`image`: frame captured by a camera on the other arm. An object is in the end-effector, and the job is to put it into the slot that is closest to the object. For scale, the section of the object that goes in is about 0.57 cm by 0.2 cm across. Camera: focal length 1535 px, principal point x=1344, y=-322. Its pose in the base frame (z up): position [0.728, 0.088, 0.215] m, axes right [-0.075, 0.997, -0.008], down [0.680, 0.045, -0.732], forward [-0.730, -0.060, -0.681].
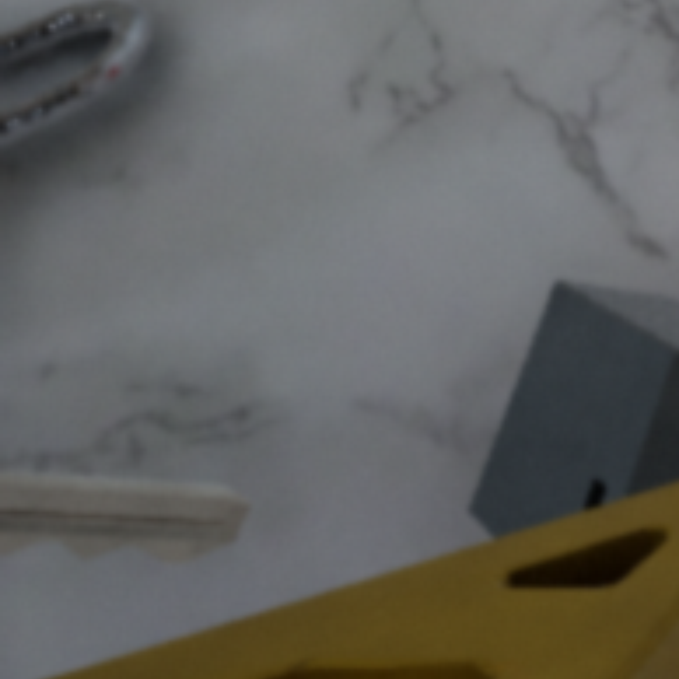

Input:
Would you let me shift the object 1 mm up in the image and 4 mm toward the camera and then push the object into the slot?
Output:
No. That move goes the wrong way. Twist the object 9° counterclockwise, as seen from its rear end. Move the object 1 mm up in the image and 4 mm away from the camera. Then slide it straight in.

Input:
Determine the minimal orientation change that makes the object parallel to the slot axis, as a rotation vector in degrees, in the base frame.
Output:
[1, 0, -1]

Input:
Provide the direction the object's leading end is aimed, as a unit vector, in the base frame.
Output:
[-0.24, 0.64, -0.72]

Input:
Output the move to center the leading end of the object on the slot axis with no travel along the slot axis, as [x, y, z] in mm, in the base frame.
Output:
[-1.9, -2.8, -1.9]
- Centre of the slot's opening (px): x=586, y=522
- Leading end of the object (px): x=241, y=522
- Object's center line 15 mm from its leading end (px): x=24, y=513
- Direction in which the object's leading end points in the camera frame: [0.67, 0.39, 0.63]
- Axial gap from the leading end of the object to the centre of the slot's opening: 30 mm
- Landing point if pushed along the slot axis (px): x=598, y=539
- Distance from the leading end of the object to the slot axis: 4 mm
